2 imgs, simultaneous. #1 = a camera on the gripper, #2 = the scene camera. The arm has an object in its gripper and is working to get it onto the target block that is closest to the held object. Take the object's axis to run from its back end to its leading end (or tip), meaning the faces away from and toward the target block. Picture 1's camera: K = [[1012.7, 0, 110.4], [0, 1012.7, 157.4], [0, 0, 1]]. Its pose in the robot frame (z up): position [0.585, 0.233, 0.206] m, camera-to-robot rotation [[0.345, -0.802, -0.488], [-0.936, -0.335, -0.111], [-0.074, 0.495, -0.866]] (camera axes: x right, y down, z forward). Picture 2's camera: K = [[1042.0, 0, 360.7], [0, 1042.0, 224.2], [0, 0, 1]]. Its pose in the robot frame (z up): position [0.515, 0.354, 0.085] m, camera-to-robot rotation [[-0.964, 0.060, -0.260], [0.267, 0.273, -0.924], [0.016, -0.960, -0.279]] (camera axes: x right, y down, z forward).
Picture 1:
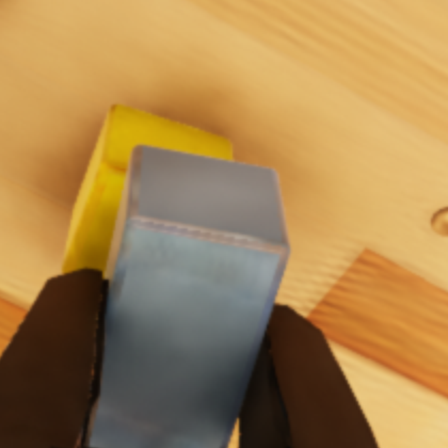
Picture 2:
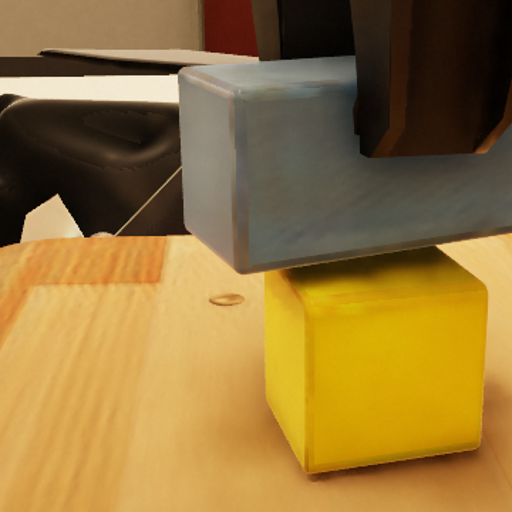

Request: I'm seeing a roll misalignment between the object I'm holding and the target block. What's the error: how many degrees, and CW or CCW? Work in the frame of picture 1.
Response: 8° CCW
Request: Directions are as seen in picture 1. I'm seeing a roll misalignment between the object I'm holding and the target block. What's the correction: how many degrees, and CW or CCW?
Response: 8° CW
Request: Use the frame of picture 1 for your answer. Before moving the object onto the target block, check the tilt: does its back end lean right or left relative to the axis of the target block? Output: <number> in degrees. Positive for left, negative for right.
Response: -1
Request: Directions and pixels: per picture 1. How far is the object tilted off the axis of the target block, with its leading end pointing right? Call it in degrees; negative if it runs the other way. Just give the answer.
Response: -1
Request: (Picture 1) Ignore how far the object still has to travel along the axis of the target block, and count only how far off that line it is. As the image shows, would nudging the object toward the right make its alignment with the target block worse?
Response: Yes
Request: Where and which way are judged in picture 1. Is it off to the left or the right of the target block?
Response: right
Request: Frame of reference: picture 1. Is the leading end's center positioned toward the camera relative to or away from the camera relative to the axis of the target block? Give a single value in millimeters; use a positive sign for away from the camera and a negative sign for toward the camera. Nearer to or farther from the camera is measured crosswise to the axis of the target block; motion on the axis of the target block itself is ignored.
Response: 5.6
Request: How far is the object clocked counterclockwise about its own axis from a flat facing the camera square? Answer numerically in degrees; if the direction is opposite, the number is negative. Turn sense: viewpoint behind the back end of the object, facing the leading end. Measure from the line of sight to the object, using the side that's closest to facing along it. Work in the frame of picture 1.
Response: -12
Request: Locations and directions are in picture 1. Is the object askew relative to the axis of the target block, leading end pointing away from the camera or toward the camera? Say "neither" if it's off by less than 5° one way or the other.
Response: neither
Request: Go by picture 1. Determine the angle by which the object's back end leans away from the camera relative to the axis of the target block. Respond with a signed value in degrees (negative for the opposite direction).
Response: -1
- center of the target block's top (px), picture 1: x=146, y=243
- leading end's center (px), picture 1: x=175, y=277
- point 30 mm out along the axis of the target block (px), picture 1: x=138, y=336
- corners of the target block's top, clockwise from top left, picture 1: x=102, y=163, x=238, y=206, x=186, y=317, x=59, y=278
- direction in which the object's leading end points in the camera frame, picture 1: [0.06, -0.48, 0.88]
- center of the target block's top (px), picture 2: x=371, y=264
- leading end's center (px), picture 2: x=376, y=228
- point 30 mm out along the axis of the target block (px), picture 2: x=374, y=84
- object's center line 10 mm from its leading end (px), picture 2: x=376, y=172
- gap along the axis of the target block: 3.6 mm
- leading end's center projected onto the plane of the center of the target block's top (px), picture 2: x=376, y=248
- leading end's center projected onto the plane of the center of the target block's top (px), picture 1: x=175, y=267
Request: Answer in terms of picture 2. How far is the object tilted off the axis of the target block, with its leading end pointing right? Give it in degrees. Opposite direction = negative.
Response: 1
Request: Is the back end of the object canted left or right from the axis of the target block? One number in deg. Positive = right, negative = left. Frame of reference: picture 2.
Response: -1
